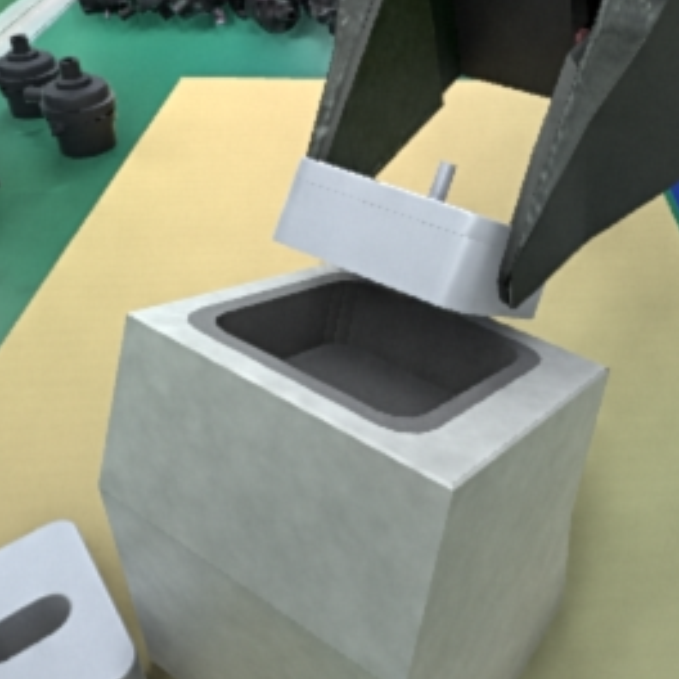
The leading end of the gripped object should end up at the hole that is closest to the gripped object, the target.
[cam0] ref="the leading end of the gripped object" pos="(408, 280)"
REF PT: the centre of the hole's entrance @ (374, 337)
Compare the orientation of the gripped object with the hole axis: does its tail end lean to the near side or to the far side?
Far side

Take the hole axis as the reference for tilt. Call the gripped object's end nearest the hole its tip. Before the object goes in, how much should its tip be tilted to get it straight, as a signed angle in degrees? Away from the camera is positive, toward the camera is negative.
+14°

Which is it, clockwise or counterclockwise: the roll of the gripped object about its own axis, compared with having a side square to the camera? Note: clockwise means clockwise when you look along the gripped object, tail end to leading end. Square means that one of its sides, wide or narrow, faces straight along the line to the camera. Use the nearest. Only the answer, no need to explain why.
Clockwise

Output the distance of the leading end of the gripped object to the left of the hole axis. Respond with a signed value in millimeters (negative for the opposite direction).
-5.0

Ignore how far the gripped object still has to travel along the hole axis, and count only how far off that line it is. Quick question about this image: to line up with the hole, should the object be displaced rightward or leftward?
It should be displaced leftward.

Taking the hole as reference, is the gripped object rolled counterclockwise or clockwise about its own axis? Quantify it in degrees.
1 deg counterclockwise

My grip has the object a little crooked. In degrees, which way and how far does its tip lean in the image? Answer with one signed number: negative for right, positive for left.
7°

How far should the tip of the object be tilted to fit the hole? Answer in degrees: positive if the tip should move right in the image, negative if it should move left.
+7°

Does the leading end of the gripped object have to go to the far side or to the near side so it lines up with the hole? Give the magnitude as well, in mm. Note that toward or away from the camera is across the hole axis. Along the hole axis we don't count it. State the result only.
16.0 mm to the near side

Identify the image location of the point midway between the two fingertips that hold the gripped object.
(398, 227)

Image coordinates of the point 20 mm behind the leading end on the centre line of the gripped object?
(434, 204)

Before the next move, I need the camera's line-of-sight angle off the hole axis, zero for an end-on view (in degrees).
66

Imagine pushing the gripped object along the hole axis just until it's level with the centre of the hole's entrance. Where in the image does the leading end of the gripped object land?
(400, 316)

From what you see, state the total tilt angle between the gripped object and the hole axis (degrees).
16
